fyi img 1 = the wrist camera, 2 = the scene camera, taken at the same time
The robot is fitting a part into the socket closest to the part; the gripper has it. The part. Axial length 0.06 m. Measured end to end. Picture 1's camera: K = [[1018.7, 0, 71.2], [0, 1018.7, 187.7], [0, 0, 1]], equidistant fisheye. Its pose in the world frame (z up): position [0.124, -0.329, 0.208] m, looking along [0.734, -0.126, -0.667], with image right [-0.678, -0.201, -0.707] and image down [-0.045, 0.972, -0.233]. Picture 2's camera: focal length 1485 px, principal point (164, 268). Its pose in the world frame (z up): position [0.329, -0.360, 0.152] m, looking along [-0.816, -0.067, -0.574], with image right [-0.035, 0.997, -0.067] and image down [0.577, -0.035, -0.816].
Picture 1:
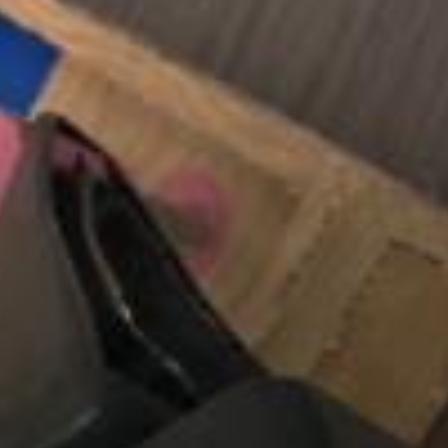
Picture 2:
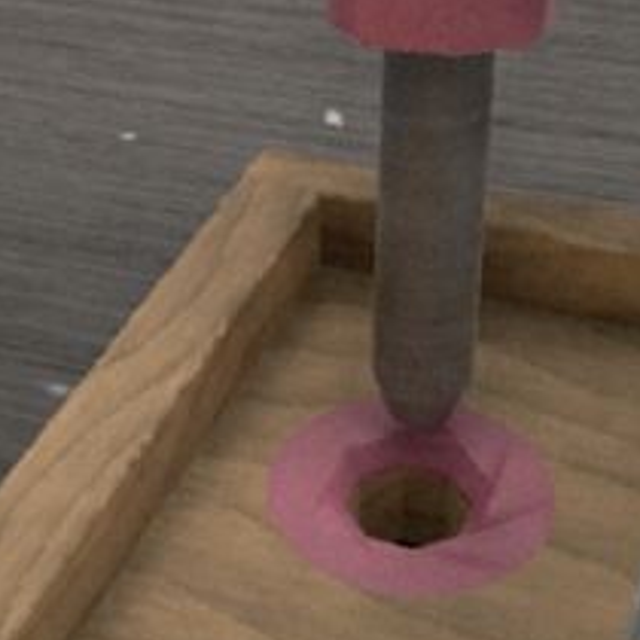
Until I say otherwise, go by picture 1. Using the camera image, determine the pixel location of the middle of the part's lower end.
(201, 236)
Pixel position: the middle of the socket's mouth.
(180, 227)
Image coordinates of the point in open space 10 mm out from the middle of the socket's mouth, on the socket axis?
(144, 215)
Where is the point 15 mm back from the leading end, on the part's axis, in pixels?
(157, 222)
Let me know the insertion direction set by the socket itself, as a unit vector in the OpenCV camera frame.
[0.71, 0.23, 0.67]
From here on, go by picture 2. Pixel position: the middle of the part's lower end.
(419, 413)
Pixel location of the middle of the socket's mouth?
(409, 489)
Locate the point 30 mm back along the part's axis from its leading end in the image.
(439, 51)
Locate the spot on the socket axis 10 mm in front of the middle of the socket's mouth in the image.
(412, 389)
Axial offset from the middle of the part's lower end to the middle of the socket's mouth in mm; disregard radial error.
1.8 mm
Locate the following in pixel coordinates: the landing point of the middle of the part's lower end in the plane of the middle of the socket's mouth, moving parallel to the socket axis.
(419, 430)
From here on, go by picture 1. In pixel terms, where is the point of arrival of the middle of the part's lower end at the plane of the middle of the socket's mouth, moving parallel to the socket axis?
(208, 238)
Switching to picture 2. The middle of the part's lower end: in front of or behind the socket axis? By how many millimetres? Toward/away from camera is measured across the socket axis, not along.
behind, 6.9 mm
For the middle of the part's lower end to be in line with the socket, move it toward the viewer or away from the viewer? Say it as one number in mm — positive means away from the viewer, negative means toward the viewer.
-6.9
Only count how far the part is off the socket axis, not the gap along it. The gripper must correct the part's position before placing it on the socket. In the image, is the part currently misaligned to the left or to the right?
To the right
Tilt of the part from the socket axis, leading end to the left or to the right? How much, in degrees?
left, 0.6 degrees
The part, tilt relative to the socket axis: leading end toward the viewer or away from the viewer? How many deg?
toward, 10.4 degrees
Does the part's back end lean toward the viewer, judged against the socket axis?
no
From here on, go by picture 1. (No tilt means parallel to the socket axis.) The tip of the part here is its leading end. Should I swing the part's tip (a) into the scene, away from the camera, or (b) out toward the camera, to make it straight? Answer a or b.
b
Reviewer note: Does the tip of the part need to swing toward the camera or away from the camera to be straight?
The tip needs to swing 10.5° toward the camera.
